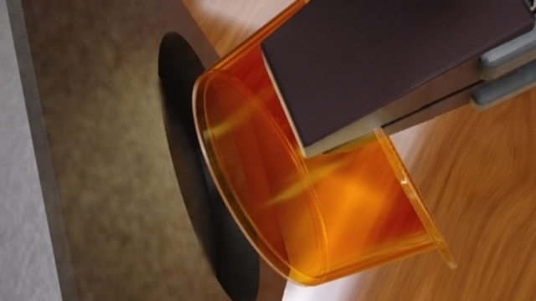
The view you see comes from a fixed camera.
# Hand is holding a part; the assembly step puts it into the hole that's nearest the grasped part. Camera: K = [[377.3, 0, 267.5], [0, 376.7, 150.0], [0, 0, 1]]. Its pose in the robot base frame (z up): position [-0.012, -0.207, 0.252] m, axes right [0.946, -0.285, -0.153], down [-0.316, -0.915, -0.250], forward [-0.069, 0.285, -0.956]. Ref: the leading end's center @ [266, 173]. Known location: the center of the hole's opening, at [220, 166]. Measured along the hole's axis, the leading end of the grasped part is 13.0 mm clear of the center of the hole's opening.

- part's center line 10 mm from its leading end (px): [291, 160]
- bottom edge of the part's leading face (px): [319, 278]
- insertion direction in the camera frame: [-0.96, 0.28, 0.08]
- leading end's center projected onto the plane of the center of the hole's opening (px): [230, 183]

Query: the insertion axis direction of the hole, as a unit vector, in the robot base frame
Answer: [-1.00, 0.04, 0.00]

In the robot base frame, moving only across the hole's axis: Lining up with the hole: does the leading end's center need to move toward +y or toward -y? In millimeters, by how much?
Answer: +y, 4 mm

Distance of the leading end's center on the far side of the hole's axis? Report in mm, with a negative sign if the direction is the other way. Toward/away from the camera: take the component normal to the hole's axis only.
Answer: 8

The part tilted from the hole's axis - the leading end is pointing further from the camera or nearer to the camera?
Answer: further

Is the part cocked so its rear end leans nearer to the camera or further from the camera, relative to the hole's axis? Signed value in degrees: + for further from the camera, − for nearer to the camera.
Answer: -13

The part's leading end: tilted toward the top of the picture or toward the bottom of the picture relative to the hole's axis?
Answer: down

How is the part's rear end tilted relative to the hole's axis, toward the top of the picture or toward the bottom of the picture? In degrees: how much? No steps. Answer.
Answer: up, 12 degrees

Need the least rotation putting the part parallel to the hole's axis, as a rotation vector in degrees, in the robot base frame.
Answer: [1, 16, -8]

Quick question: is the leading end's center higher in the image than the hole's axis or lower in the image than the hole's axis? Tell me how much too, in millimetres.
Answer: lower, 6 mm

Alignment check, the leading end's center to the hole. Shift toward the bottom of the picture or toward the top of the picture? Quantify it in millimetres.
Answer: up, 6 mm
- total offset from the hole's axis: 10 mm
